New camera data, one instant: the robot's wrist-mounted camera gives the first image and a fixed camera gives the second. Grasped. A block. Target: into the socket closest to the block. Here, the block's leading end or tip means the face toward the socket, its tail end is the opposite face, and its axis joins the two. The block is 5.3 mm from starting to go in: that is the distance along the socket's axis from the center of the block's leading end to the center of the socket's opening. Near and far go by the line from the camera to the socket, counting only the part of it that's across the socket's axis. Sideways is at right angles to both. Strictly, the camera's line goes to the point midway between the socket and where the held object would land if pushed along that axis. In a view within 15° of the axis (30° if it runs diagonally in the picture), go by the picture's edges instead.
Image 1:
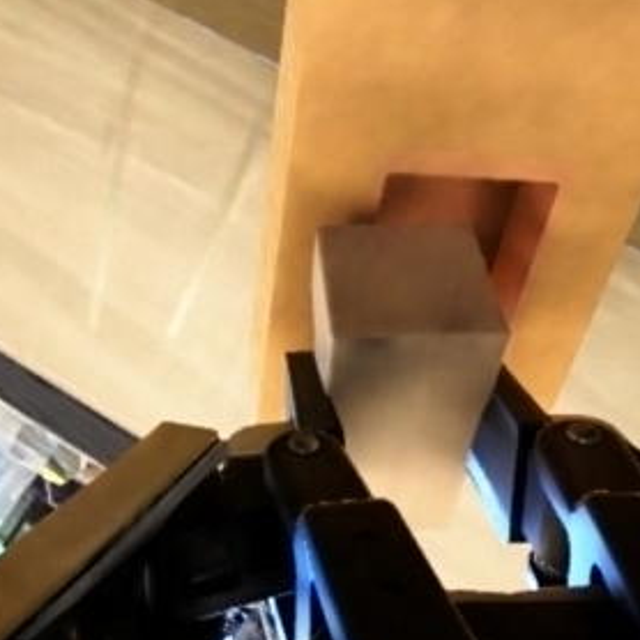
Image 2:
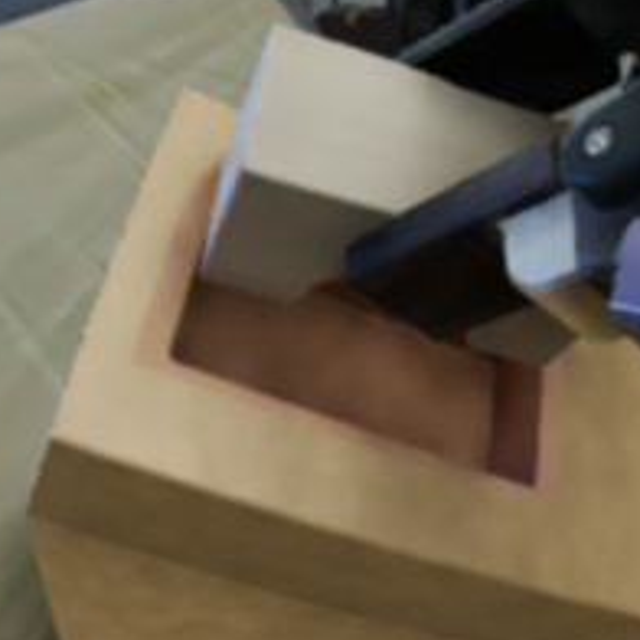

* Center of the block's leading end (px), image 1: [375, 334]
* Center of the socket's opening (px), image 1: [436, 310]
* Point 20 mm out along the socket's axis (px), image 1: [456, 375]
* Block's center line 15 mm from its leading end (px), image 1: [387, 389]
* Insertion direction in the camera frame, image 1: [-0.01, -0.61, 0.79]
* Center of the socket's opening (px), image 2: [379, 339]
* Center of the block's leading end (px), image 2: [387, 253]
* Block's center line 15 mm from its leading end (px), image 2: [422, 204]
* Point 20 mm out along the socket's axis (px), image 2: [438, 282]
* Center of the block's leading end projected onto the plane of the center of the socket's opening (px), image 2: [374, 269]
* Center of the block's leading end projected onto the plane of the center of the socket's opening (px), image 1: [372, 318]
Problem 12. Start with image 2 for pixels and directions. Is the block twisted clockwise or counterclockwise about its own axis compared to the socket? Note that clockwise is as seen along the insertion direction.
Counterclockwise
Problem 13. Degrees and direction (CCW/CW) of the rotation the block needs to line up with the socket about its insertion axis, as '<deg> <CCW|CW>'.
4.9 CW
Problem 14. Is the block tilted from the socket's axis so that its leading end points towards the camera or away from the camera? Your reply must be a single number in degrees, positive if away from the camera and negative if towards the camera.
3.8
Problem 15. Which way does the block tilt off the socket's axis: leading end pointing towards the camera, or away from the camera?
Away
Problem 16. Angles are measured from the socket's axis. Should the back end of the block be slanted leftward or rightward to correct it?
It should be slanted rightward.
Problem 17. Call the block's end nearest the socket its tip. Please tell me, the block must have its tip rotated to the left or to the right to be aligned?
To the left.
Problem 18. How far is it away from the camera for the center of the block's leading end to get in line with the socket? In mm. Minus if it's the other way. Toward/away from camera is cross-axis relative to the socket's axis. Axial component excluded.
-10
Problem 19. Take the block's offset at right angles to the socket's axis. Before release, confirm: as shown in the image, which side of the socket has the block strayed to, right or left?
Left
